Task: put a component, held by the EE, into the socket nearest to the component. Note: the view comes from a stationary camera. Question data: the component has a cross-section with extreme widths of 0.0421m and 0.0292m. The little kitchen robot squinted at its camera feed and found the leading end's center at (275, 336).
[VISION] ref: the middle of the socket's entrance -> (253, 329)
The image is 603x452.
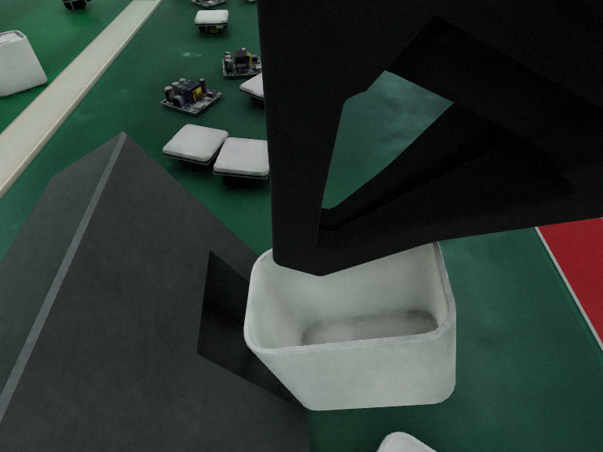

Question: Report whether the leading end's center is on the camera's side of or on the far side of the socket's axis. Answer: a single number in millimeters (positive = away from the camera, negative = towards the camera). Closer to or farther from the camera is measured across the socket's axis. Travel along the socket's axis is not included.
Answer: -2.8
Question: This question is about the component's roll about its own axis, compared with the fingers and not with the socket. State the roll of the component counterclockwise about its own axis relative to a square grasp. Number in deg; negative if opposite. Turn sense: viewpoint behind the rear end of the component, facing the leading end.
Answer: 0
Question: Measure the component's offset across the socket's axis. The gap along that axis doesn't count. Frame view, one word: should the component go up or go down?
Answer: up
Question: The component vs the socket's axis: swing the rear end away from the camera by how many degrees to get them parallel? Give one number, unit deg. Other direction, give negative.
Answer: -8
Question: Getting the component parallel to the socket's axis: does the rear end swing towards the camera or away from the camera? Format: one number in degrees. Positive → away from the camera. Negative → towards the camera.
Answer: -8
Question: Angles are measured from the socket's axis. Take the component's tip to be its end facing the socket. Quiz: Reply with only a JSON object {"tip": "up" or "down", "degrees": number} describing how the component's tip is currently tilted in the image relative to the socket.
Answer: {"tip": "up", "degrees": 12}
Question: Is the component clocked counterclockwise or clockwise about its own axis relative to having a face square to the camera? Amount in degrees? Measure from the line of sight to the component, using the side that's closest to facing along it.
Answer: Clockwise, 27 degrees
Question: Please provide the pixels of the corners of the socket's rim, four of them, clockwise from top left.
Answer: (209, 249), (289, 314), (293, 405), (196, 353)
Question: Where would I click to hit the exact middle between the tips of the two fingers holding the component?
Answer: (298, 259)
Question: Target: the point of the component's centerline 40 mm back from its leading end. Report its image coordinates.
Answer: (425, 319)
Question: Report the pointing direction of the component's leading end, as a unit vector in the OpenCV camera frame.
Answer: [-0.96, 0.17, 0.23]
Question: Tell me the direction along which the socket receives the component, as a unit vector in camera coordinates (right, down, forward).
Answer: [-0.87, 0.38, 0.32]
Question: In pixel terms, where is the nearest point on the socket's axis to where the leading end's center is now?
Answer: (276, 321)
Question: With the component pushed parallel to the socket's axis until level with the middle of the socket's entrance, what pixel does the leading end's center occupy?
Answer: (252, 344)
